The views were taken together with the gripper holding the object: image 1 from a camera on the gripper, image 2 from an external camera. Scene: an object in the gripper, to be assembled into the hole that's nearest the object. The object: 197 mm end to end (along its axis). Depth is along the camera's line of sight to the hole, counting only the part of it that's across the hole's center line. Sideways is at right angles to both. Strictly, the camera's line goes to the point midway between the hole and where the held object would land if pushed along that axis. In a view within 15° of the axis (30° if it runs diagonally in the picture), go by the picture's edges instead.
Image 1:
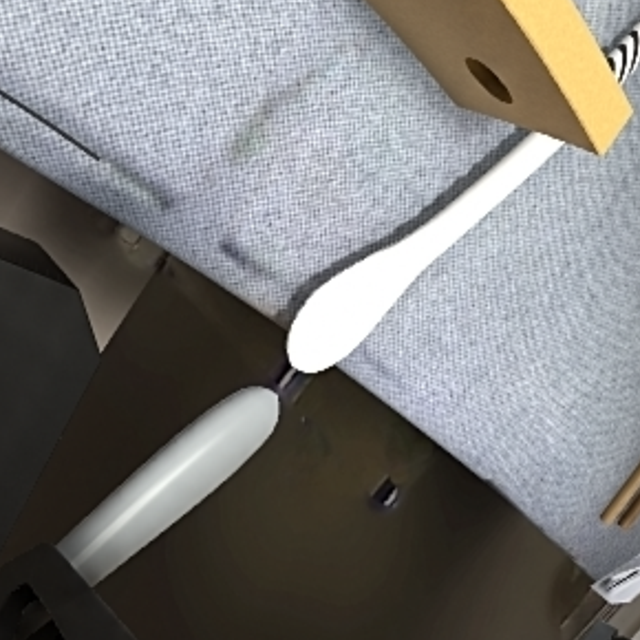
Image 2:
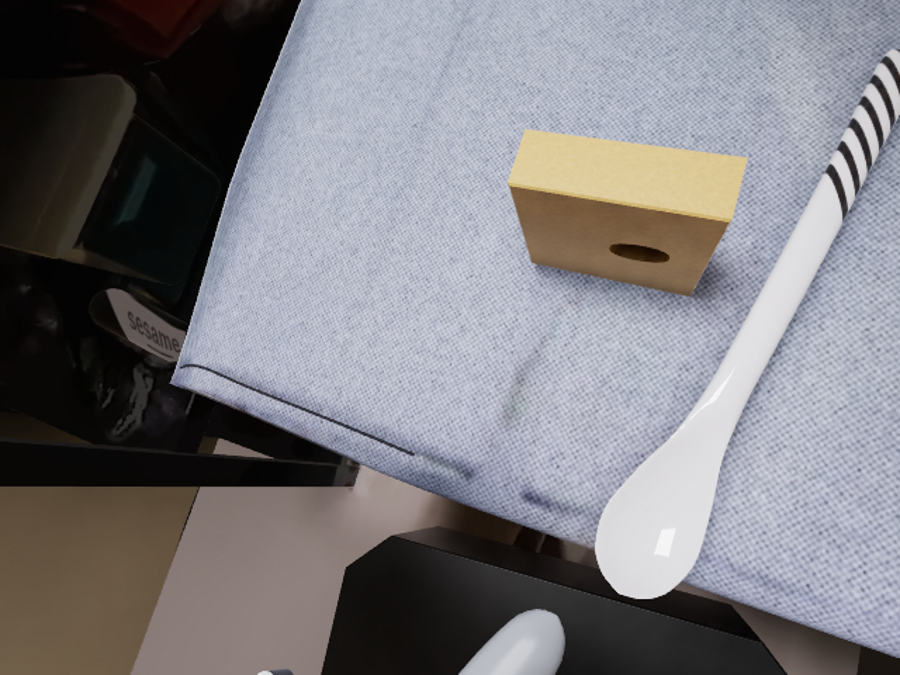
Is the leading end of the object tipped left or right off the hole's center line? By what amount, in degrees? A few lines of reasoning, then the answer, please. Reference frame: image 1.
Leading end at [276, 395]
50 mm back along its center line: [125, 523]
If it were straight, that would be at [160, 542]
The difference has a component of 38.5 px left
At about 3.93 px/mm, that's 38.5 / 3.93 = 9.8 mm
Its rear end leans asin(9.8 / 50) = 11° that way, so its leading end points right
Final answer: 11° right
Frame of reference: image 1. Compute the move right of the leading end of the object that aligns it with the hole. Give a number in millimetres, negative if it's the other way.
-4.6
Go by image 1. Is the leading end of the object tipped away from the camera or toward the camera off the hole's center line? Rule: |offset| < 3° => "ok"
Away
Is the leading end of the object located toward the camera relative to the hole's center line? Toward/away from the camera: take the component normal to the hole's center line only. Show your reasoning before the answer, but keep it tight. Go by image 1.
Image 1: leading end at [276, 395], hole at [489, 80]
Image 2: leading end at [557, 615], hole at [638, 253]
Let g be the gap along the axis, d the offset away from image 1's camera, and s the offset to the right in image 1
s ≈ 4.6 mm
In image 1 it looks 92.8 mm out along the axis: 0.92 g + 0.39 d = 92.8
In image 2 it looks 4.7 mm across the axis (right is positive): 0.68 d + 0.74 s = 4.7
Solving: g = 100.1 mm, d = 1.9 mm
Final answer: No
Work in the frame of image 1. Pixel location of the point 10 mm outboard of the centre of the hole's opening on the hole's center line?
[468, 108]
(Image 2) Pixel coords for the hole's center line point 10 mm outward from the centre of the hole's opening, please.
[629, 285]
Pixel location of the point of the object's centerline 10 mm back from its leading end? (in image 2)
[530, 647]
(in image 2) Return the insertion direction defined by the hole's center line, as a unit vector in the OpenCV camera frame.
[0.31, -0.94, 0.16]
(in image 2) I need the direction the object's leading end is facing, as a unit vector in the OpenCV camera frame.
[0.69, -0.70, 0.17]
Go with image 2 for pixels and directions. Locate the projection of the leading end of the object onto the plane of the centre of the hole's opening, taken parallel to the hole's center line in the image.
[656, 254]
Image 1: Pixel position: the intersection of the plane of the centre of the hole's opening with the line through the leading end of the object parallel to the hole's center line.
[502, 94]
